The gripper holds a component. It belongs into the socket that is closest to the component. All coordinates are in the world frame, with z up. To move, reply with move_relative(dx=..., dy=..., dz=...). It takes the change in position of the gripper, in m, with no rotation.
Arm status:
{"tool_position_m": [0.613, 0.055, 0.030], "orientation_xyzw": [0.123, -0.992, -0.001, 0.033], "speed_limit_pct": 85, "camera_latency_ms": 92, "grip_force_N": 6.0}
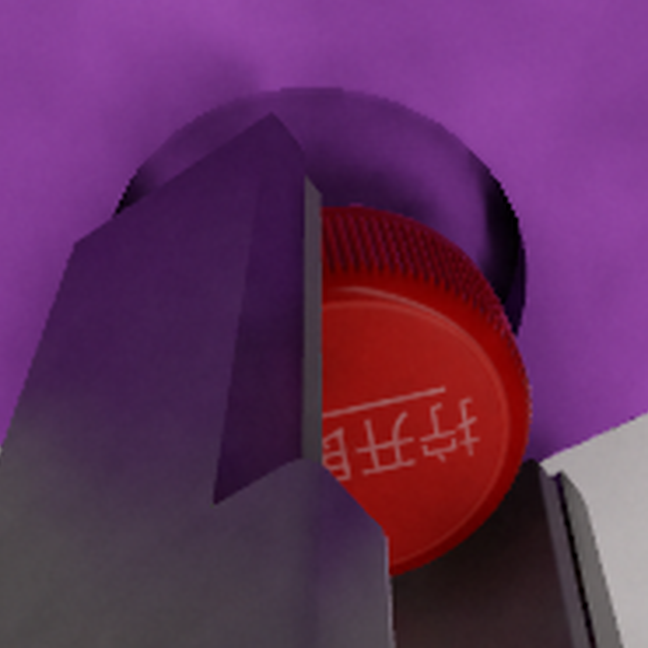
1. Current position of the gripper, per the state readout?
[0.613, 0.055, 0.030]
